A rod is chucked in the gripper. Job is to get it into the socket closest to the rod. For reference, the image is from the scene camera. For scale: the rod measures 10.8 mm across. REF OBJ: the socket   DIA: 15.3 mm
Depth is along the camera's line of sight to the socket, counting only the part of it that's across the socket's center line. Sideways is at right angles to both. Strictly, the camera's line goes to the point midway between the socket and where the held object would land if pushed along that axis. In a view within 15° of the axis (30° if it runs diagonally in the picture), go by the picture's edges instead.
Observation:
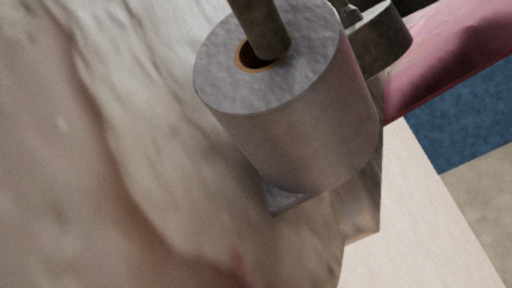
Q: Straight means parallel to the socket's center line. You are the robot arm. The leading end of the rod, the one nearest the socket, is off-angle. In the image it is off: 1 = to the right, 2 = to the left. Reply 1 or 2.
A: 2

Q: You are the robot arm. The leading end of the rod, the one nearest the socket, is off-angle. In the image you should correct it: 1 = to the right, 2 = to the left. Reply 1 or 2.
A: 1

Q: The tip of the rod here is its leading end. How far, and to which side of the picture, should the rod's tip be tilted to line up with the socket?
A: 2° to the right

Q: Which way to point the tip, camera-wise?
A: Away from the camera.

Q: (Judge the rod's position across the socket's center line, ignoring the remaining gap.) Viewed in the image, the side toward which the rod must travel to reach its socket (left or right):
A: Left

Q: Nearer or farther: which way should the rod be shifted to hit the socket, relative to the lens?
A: Farther

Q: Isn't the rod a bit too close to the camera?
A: Yes

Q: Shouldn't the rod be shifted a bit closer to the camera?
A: No
